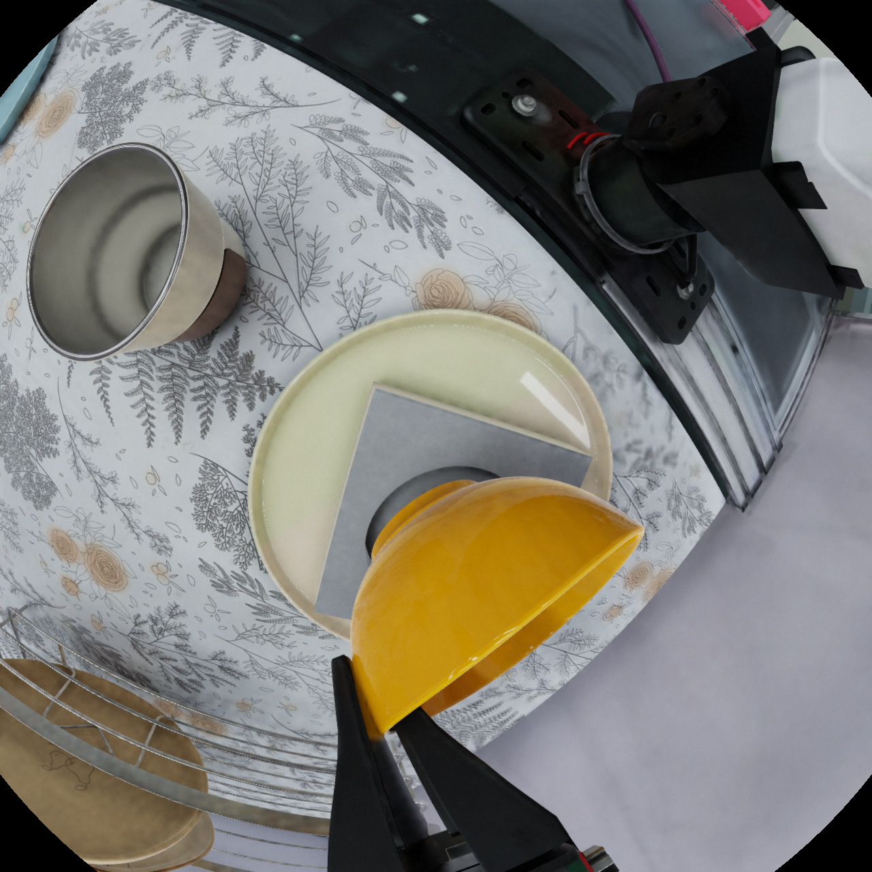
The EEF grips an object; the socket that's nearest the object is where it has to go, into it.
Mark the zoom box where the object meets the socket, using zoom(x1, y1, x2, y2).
zoom(150, 290, 690, 830)
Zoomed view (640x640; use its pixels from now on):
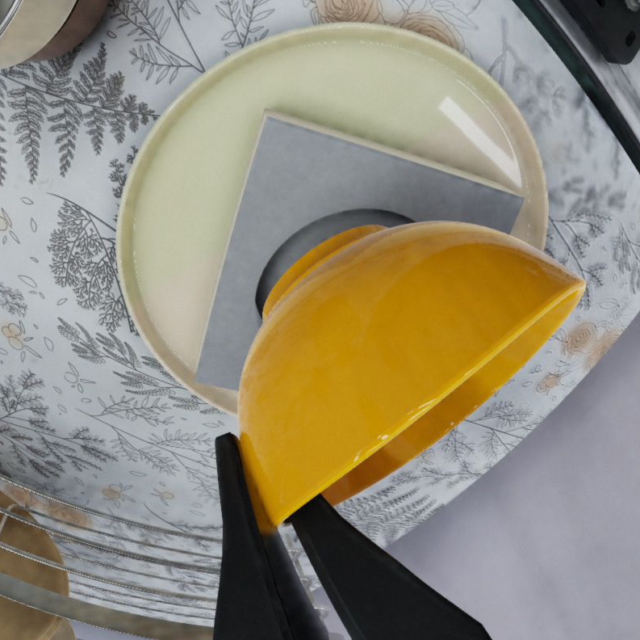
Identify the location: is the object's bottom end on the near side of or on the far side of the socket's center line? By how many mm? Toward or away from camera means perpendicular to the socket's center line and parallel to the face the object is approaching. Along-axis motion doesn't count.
Near side, 29.2 mm
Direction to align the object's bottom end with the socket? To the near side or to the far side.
Far side
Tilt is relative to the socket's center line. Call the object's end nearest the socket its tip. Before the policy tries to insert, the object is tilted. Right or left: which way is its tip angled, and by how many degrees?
Left, 14 degrees
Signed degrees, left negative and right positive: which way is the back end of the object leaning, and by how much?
+14°
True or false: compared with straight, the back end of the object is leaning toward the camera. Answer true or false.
false
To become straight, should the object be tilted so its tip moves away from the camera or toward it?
It should be tilted so its tip moves away from the camera.
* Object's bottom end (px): (333, 284)
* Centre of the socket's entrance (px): (357, 304)
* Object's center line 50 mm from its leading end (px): (426, 402)
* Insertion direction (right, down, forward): [-0.19, -0.25, 0.95]
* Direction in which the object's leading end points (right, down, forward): [-0.55, -0.58, 0.60]
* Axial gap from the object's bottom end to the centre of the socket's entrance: 26.9 mm
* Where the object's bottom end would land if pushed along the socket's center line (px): (320, 251)
